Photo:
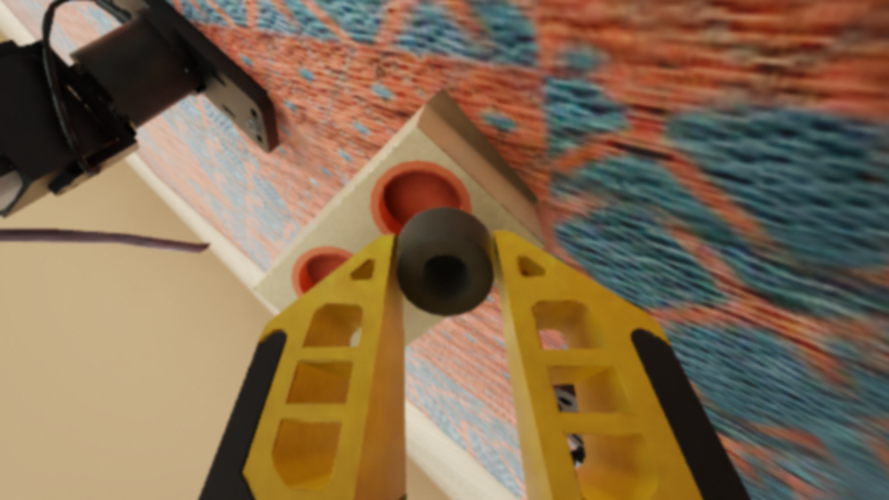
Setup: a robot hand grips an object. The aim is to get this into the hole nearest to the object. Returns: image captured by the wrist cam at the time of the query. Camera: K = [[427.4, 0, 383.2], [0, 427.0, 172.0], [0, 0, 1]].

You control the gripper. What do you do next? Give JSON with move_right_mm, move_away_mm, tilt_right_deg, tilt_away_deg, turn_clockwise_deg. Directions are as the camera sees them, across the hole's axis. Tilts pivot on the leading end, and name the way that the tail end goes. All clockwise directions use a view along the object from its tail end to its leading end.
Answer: {"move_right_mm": -9.1, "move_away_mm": 1.7, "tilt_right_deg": -3, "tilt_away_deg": 2, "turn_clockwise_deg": 0}
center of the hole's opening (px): (419, 208)
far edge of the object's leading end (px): (437, 288)
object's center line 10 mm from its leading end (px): (444, 269)
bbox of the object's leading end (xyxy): [397, 205, 492, 288]
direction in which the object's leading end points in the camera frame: [0.13, -0.34, 0.93]
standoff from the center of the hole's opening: 24 mm
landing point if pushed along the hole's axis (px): (448, 208)
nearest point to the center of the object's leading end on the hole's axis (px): (410, 247)
